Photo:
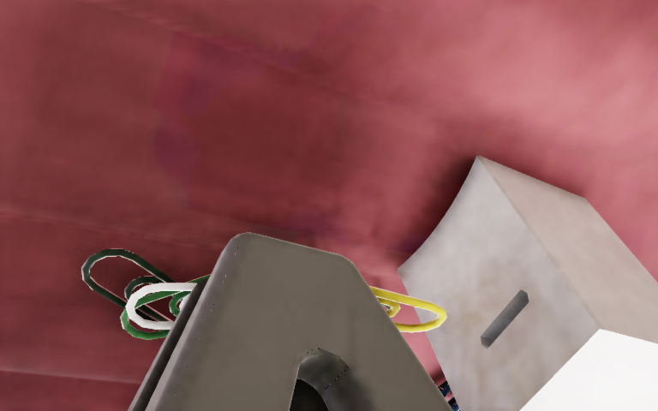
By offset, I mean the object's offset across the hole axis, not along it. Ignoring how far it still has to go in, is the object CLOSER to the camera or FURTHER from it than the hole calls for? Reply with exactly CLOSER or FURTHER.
FURTHER
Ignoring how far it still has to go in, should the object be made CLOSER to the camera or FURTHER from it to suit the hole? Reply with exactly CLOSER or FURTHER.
CLOSER
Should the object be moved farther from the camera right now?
No
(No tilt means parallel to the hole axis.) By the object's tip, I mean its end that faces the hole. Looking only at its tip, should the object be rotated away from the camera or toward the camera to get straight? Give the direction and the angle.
Away from the camera, 2°
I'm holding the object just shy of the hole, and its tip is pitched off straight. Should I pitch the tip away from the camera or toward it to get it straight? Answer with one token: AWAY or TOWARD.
AWAY
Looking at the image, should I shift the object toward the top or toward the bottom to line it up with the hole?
Shift it toward the top of the image.
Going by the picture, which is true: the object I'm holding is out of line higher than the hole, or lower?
lower
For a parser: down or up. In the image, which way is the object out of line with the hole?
down
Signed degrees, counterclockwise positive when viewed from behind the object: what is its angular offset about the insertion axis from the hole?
-23
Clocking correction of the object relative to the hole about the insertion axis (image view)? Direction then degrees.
CCW 23 deg
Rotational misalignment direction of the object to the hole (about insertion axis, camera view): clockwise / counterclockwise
clockwise
